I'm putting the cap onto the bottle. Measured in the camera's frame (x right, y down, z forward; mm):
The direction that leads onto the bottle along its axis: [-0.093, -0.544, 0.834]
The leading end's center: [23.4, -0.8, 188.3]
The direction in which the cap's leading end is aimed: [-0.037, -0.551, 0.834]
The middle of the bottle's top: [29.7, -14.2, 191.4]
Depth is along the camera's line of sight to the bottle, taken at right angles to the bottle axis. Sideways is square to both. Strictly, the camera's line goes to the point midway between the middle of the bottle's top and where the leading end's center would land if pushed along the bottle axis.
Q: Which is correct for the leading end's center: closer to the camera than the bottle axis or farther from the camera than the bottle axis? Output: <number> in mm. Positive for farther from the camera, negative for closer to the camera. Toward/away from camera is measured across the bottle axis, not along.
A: 5.9

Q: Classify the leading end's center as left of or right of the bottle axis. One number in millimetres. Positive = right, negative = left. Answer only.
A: -10.3

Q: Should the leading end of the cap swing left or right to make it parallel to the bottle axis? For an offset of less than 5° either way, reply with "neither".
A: neither
